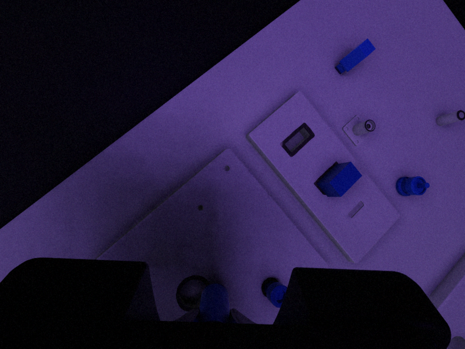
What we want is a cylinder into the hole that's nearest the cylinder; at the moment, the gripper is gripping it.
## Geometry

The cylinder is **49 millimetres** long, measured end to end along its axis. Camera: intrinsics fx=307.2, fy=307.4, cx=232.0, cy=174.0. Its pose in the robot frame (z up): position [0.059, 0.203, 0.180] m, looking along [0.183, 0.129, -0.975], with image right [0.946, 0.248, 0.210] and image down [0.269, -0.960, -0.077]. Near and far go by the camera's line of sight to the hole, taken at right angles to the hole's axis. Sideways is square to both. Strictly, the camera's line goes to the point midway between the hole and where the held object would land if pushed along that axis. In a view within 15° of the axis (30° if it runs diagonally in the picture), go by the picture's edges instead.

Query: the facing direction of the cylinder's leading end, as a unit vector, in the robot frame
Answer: [0.15, 0.10, -0.98]
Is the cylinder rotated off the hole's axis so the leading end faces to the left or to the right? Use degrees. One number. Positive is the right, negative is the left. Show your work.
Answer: Leading end at [214, 295]
30 mm back along its center line: [214, 318]
If it were straight, that would be at [224, 314]
The difference has a component of 11.2 px to the left
At about 2.06 px/mm, that's 11.2 / 2.06 = 5.4 mm
Its tail end leans asin(5.4 / 30) = 10° that way, so its leading end points to the right
Final answer: 10
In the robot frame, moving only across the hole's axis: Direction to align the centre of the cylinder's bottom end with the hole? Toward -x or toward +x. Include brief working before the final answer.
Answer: Move to the right ≈ -10.9 mm, along [0.80, 0.60, 0.00]
Move further from the camera ≈ -3.9 mm, along [0.60, -0.80, 0.00]
x: -10.9 × 0.8 + -3.9 × 0.6 = -11.1 mm
Final answer: -x
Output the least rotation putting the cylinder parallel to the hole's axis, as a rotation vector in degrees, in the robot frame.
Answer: [-6, 8, 0]
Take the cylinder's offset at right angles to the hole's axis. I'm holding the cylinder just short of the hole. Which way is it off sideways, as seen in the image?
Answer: Right.
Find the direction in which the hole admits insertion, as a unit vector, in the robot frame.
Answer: [0.00, 0.00, -1.00]
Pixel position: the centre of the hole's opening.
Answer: [194, 294]
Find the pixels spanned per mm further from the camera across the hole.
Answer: 1.6
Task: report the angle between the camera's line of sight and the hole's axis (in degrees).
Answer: 17°
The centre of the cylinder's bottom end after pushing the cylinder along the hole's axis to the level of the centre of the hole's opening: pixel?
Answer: [213, 292]
